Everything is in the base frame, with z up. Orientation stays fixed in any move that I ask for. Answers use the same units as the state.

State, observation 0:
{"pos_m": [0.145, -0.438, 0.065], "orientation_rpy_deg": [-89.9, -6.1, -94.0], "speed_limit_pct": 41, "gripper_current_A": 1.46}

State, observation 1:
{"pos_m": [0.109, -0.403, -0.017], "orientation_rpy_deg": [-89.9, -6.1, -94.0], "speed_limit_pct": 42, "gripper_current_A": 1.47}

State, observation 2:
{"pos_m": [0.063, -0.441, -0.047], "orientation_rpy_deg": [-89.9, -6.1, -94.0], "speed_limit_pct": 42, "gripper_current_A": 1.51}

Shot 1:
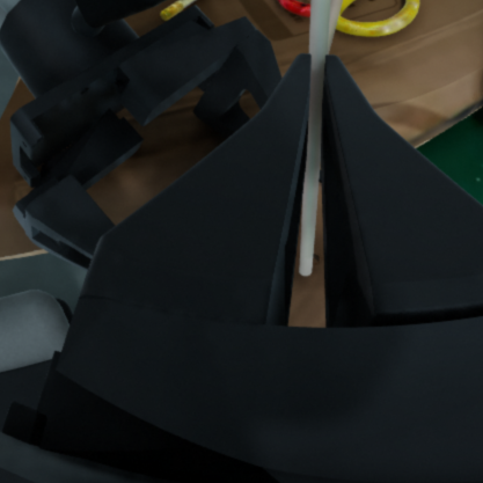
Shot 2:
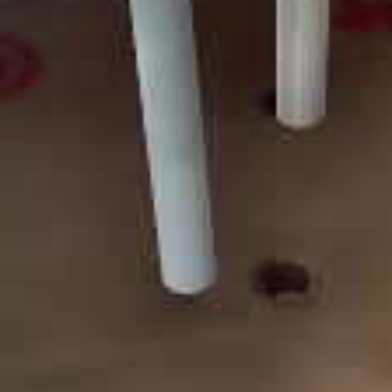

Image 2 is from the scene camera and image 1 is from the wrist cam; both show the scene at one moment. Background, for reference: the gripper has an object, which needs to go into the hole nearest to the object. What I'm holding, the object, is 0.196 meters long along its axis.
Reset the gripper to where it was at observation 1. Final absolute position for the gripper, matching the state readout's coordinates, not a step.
[0.109, -0.403, -0.017]
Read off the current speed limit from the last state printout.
42%
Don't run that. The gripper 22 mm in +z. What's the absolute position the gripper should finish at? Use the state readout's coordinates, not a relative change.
[0.063, -0.441, -0.025]
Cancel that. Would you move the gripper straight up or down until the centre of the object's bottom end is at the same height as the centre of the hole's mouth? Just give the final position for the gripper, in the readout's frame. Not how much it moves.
[0.063, -0.441, -0.050]
